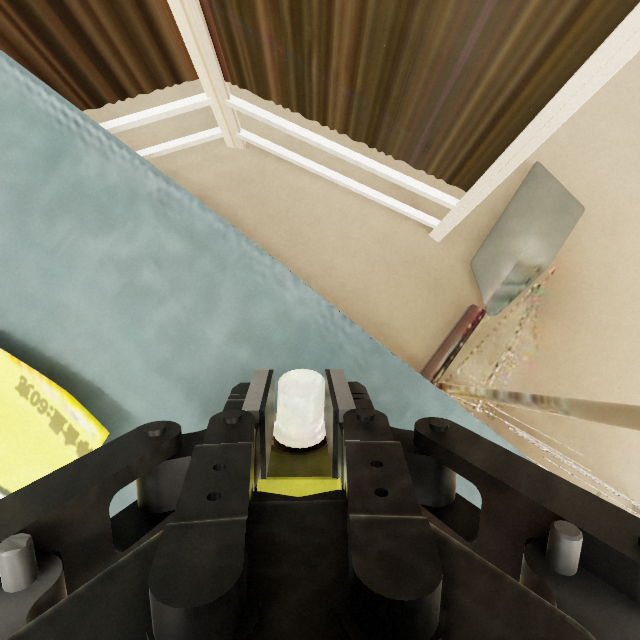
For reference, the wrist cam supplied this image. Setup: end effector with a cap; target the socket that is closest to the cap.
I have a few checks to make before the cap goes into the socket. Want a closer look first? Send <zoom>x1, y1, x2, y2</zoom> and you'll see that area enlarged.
<zoom>230, 350, 380, 500</zoom>
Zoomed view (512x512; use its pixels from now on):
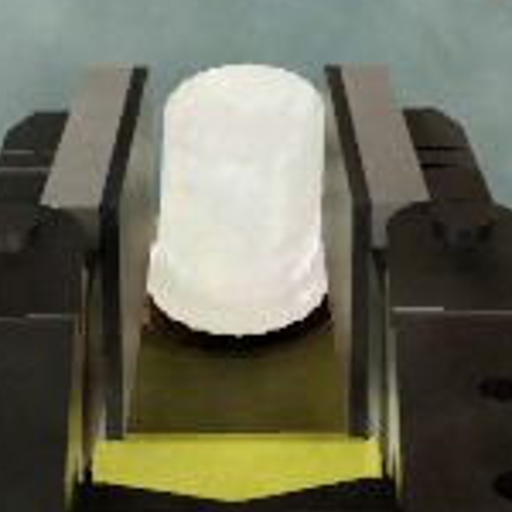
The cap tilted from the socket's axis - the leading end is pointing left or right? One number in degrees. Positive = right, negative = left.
-4
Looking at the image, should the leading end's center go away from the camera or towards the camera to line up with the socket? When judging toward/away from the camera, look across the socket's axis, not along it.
away
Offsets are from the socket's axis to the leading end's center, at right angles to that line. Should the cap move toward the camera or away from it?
away
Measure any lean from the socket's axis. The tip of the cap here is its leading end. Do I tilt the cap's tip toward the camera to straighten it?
Yes.
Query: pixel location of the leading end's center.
[238, 282]
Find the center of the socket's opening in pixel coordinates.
[240, 305]
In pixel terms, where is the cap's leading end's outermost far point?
[235, 230]
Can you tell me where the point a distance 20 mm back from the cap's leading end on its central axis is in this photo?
[238, 119]
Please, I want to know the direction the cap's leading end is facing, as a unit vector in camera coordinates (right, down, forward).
[-0.02, 0.94, 0.35]
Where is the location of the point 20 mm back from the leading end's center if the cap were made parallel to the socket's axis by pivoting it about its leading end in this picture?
[225, 105]
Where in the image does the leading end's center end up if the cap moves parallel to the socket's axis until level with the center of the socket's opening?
[240, 318]
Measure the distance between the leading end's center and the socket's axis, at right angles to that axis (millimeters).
3 mm
